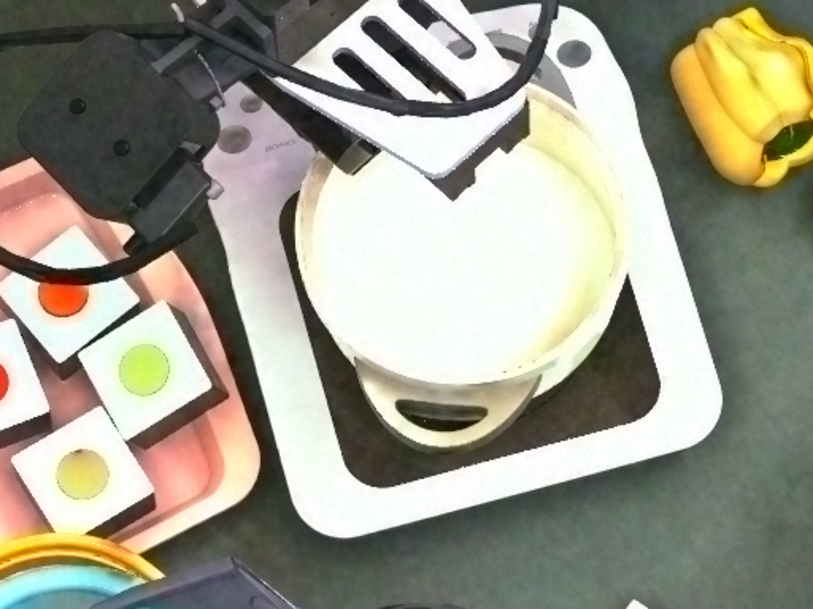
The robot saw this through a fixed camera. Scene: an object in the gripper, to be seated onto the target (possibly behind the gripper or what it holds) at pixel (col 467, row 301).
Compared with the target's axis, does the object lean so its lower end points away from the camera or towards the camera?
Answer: towards

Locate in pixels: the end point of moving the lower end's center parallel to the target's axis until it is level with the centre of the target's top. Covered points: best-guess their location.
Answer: (468, 298)

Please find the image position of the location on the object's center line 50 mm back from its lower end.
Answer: (463, 231)

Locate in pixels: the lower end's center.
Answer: (469, 284)

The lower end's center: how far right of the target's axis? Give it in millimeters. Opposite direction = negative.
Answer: +0.3

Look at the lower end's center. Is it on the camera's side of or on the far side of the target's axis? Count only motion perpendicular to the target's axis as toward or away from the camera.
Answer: far side

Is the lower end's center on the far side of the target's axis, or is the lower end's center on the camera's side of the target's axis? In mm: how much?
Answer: far side, 1.3 mm

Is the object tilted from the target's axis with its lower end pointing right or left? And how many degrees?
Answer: right, 3°

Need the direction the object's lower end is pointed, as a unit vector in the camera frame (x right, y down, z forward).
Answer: [0.02, 0.37, 0.93]

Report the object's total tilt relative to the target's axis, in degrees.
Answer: 4°
